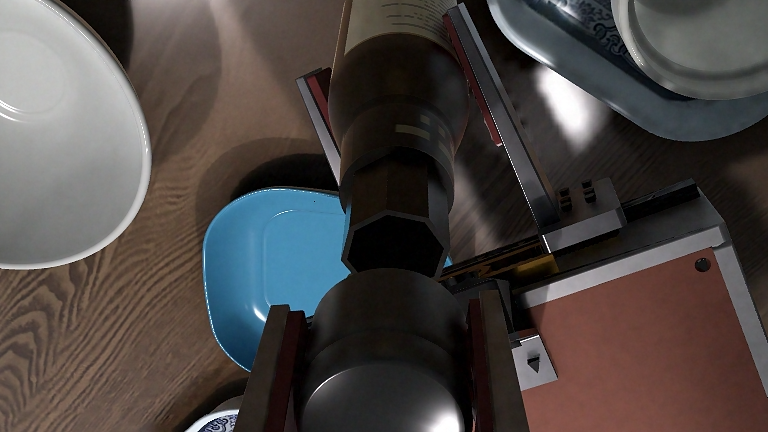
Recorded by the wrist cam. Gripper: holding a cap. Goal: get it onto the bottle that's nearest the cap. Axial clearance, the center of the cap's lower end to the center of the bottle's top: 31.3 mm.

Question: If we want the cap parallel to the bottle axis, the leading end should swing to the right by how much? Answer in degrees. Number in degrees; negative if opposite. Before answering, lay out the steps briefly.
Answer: Leading end at [389, 335]
20 mm back along its center line: [385, 402]
If it were straight, that would be at [387, 414]
The difference has a component of 2.3 px to the left
At about 5.65 px/mm, that's 2.3 / 5.65 = 0.4 mm
Its back end leans asin(0.4 / 20) = 1° that way, so its leading end points to the right
Final answer: -1

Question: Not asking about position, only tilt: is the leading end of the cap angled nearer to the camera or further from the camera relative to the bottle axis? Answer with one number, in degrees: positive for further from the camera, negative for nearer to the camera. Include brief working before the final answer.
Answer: Leading end at [389, 335]
20 mm back along its center line: [385, 402]
If it were straight, that would be at [387, 414]
The difference has a component of 11.3 px nearer to the camera
At about 3.77 px/mm, that's 11.3 / 3.77 = 3.0 mm
Its back end leans asin(3.0 / 20) = 9° that way, so its leading end points further from the camera
Final answer: 9

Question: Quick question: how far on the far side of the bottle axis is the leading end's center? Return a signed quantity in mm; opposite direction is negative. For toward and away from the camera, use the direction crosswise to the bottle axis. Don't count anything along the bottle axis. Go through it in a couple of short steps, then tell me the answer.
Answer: Leading end at [389, 335], bottle at [395, 253]
Gap along the axis ≈ 31.3 mm
Pushed straight on, it lands at [392, 239]
Its miss has a component of 14.6 px nearer to the camera
Scale that way ≈ 3.4 px/mm
Offset = 14.6 / 3.4 = 4.3 mm
Final answer: -4.3

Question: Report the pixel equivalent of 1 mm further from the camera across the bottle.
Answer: 3.4

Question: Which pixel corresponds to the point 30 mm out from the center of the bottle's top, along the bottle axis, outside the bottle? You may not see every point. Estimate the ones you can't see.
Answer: [393, 346]

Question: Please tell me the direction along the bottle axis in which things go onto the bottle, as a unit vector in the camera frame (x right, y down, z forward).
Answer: [0.02, -0.59, 0.81]
